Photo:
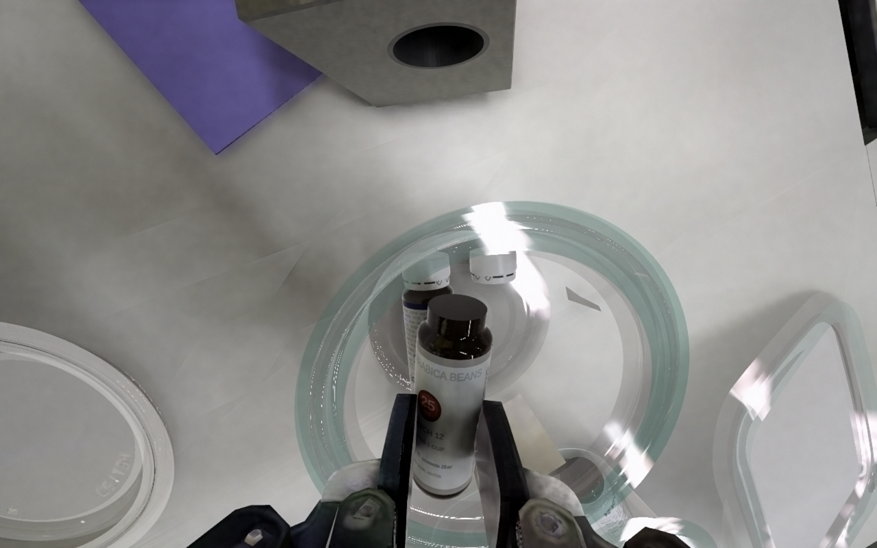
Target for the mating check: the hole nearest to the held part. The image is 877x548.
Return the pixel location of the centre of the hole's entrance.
[438, 49]
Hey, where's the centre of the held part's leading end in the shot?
[457, 306]
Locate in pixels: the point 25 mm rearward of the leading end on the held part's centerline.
[451, 373]
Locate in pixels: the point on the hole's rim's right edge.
[483, 44]
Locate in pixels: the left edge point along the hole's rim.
[393, 53]
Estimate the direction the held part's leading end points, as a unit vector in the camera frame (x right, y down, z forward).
[0.07, -0.94, -0.35]
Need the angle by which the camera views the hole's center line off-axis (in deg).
69
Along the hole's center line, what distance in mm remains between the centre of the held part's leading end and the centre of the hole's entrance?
72.0 mm
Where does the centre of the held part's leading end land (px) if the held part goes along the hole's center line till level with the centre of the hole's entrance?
[440, 35]
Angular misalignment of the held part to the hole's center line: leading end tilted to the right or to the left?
right
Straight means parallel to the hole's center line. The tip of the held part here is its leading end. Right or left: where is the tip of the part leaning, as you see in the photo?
right
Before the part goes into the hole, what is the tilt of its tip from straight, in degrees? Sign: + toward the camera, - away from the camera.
+6°
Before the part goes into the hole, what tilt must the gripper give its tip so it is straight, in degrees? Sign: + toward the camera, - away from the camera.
-6°
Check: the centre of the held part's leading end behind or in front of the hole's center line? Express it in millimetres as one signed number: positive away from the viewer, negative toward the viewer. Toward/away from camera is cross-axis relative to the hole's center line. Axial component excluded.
-7.5
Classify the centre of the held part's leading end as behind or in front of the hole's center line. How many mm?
7.5 mm in front
